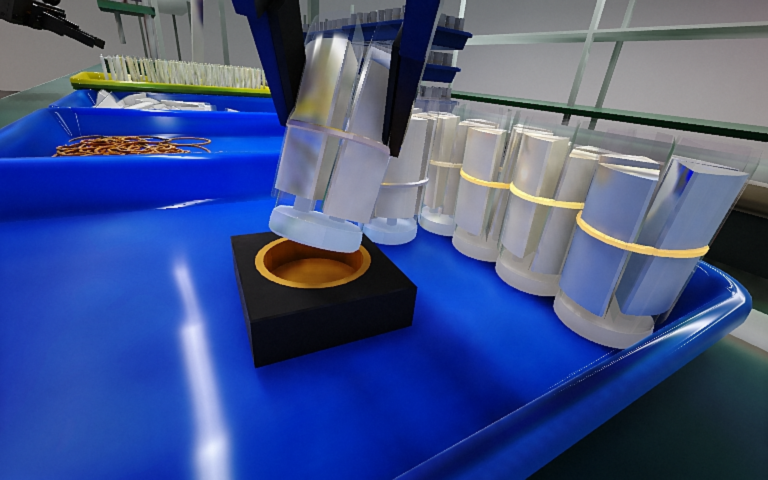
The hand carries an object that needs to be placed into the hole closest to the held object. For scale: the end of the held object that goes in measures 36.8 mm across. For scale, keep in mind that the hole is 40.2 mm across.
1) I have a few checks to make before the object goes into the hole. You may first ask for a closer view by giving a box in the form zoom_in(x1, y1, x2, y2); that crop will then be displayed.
zoom_in(90, 0, 540, 450)
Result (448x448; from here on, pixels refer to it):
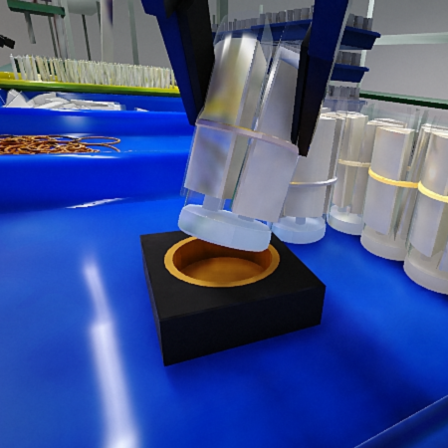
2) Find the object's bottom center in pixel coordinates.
[223, 238]
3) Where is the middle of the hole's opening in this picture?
[223, 255]
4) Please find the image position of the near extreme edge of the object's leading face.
[227, 247]
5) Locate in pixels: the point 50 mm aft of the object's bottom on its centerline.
[256, 115]
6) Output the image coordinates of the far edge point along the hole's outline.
[223, 235]
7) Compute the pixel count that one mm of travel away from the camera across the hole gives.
1.2
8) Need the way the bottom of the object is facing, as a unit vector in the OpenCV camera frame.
[-0.28, 0.96, 0.10]
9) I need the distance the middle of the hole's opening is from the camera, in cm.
14.4 cm
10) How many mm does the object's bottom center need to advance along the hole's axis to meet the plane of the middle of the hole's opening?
7.7 mm
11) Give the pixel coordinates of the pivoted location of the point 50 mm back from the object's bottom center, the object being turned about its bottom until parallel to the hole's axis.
[223, 106]
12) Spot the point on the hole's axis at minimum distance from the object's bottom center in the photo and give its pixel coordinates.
[223, 238]
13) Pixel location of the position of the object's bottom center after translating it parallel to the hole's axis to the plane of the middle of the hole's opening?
[223, 255]
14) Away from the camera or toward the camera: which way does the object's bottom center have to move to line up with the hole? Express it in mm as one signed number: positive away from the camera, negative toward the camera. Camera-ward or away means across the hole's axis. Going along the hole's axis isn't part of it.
-0.4
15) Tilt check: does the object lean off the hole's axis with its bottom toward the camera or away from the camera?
toward
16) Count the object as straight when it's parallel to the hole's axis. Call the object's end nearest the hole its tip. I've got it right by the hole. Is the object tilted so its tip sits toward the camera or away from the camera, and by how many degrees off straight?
Tip toward the camera, 17°
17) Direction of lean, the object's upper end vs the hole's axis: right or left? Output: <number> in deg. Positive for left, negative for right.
-15
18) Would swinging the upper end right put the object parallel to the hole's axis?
no
